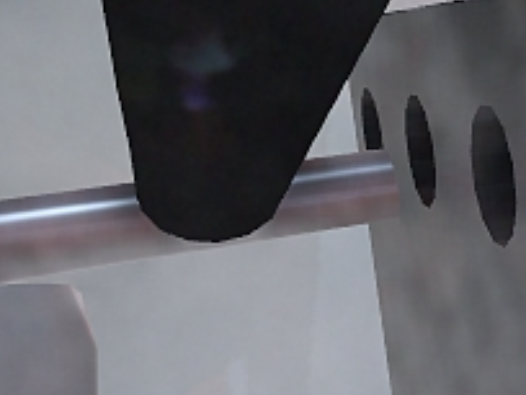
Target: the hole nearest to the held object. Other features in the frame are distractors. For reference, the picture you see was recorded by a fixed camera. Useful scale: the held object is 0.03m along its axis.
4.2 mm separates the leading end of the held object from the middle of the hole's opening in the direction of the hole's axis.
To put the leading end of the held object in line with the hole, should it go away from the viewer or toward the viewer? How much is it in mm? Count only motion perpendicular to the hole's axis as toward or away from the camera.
7 mm away
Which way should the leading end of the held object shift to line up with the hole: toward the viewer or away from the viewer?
Away
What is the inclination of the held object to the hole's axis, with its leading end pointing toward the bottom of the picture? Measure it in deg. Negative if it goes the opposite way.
-2
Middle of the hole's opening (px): (420, 151)
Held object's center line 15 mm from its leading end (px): (183, 214)
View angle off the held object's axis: 80°
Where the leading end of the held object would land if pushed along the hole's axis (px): (443, 178)
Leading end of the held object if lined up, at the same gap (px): (370, 156)
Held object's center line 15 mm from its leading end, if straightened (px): (181, 205)
